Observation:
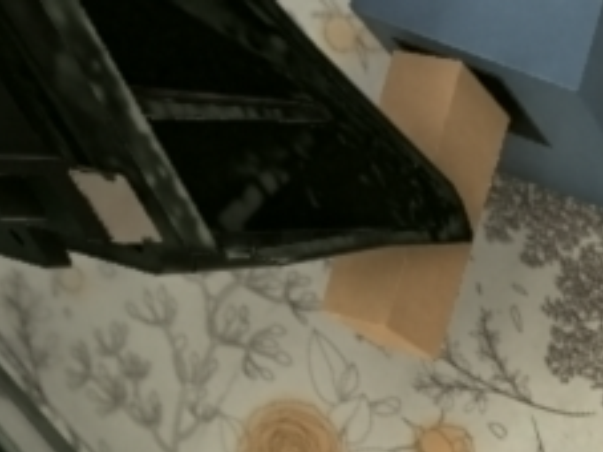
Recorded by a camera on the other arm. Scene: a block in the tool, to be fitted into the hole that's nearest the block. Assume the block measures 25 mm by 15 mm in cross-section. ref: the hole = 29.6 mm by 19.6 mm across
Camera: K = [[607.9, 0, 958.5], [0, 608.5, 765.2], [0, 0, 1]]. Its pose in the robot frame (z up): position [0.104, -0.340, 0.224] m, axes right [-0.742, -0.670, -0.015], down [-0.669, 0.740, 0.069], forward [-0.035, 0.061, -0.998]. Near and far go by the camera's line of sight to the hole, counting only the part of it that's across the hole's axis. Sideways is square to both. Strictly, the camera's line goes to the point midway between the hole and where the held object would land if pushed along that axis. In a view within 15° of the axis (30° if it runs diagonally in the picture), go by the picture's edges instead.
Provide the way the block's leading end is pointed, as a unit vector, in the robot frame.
[0.39, -0.92, -0.02]
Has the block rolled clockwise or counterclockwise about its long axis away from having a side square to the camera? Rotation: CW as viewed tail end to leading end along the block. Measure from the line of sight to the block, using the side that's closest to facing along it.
clockwise
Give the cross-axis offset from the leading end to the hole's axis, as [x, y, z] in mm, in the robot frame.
[-2.6, -1.1, -4.2]
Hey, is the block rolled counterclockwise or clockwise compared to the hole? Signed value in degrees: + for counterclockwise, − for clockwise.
11.0
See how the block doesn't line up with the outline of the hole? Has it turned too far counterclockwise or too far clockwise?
counterclockwise
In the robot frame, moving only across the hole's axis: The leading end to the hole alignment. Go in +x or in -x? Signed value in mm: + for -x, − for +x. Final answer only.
3
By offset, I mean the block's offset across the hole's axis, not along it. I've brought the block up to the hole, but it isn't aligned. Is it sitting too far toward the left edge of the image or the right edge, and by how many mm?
The left edge, 5 mm
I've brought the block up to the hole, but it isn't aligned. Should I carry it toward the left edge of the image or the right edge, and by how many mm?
The right edge, 5 mm
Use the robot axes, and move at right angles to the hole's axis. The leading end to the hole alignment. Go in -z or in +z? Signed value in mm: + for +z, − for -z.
-4
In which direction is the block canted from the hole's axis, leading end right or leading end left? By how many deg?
right, 0.7°
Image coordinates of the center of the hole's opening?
(476, 95)
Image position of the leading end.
(453, 84)
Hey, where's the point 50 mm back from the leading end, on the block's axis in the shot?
(404, 254)
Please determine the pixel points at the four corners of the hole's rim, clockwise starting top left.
(398, 41), (498, 78), (546, 144), (456, 111)
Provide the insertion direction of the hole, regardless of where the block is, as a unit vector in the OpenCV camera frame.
[0.33, -0.94, -0.07]
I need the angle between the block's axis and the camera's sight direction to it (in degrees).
64.6°
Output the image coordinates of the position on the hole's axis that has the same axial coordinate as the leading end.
(474, 102)
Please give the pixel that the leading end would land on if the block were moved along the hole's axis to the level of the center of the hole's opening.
(455, 77)
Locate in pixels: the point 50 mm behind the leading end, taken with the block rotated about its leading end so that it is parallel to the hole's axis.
(407, 256)
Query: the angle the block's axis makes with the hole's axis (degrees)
1.3°
